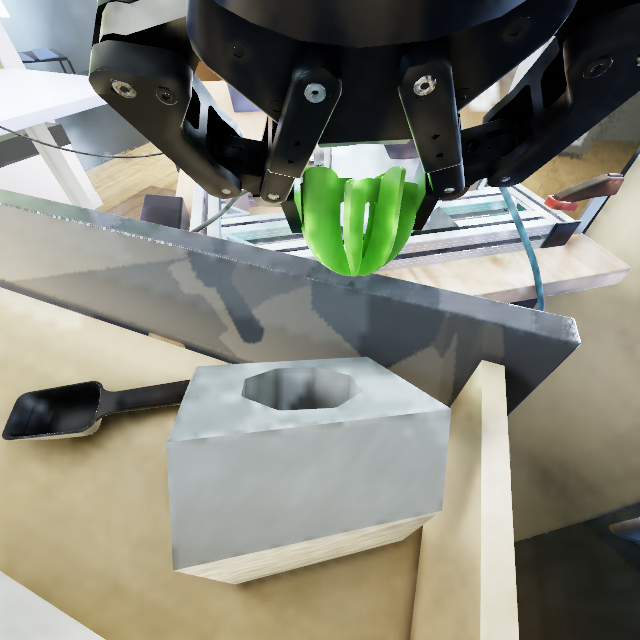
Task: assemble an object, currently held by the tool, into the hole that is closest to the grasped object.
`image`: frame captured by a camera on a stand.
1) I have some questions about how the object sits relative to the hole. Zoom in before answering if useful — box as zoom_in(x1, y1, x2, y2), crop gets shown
zoom_in(120, 70, 500, 450)
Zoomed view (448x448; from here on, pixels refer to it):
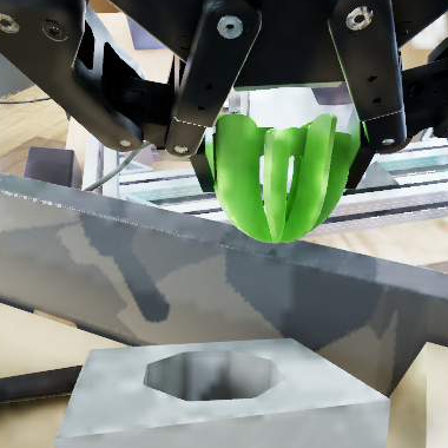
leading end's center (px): [274, 241]
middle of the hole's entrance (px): [213, 371]
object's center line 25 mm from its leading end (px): [277, 185]
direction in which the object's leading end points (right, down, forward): [-0.01, 0.93, 0.38]
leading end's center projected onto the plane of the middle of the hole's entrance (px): [270, 354]
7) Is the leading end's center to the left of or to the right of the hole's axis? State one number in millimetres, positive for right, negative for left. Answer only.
25.2
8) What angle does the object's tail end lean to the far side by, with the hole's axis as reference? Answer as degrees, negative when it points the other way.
-14
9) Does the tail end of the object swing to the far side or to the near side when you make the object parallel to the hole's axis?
far side
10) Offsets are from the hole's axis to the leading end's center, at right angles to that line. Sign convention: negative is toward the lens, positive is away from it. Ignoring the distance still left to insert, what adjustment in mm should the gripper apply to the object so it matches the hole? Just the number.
-24.6
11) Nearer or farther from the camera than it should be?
farther
